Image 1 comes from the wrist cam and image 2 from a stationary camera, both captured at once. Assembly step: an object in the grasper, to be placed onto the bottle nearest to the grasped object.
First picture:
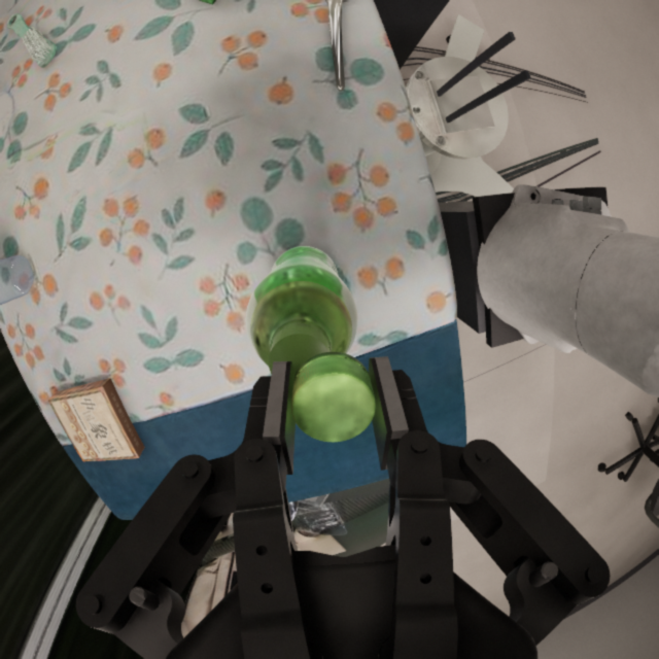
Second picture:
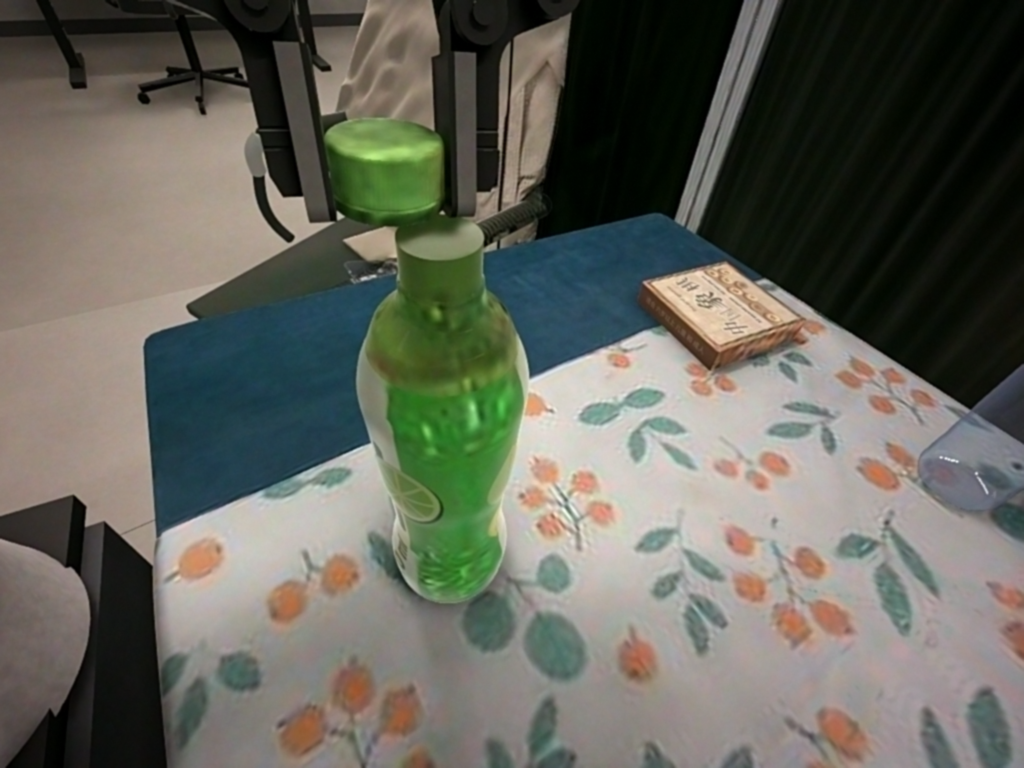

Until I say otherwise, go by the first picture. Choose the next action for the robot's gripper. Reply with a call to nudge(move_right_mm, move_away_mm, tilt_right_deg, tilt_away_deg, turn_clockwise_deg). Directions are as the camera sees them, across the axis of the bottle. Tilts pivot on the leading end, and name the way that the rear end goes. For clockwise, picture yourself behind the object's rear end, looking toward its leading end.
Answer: nudge(-12.5, -7.4, 2, 0, 0)
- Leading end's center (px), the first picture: (332, 387)
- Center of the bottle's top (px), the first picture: (299, 363)
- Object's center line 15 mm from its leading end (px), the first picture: (333, 407)
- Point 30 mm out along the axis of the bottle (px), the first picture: (297, 402)
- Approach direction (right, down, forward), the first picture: [-0.06, -0.33, 0.94]
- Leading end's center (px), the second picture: (389, 200)
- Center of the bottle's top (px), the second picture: (439, 235)
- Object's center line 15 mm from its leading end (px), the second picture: (385, 143)
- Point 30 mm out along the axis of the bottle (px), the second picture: (435, 121)
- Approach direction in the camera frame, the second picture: [-0.07, 0.69, 0.72]
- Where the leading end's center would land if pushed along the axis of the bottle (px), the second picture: (392, 225)
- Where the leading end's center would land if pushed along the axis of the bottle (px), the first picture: (331, 378)
